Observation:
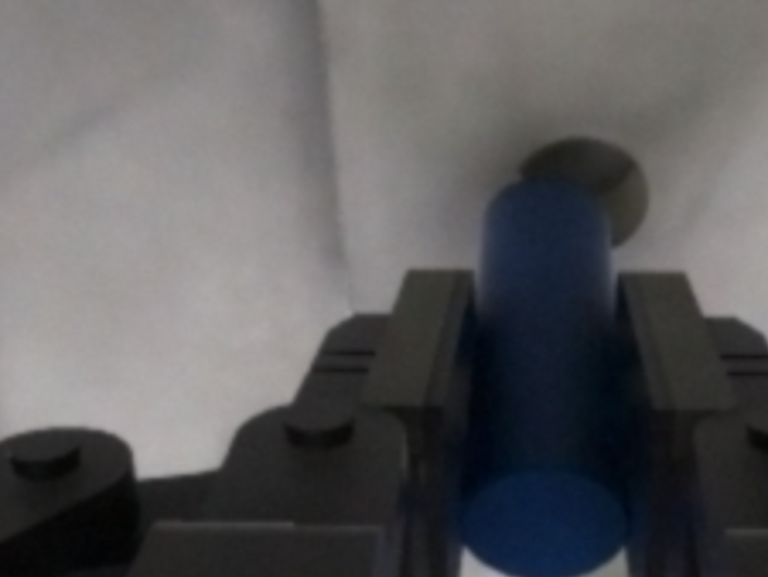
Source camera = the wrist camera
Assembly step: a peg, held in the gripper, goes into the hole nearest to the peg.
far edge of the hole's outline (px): [580, 257]
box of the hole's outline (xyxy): [509, 139, 648, 256]
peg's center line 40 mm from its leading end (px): [545, 459]
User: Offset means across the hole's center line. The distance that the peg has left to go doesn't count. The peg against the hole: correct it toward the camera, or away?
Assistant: toward the camera
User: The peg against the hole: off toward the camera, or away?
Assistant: away
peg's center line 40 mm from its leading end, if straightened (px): [548, 465]
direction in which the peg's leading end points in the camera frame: [0.03, -0.58, 0.82]
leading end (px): [545, 229]
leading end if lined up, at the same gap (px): [580, 218]
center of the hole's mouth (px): [579, 199]
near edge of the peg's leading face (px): [542, 174]
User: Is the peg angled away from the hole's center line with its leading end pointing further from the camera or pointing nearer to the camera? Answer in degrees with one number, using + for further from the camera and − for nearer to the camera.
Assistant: 1
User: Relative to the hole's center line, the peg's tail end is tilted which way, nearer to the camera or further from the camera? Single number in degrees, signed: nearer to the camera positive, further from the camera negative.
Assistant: 1
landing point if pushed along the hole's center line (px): [545, 211]
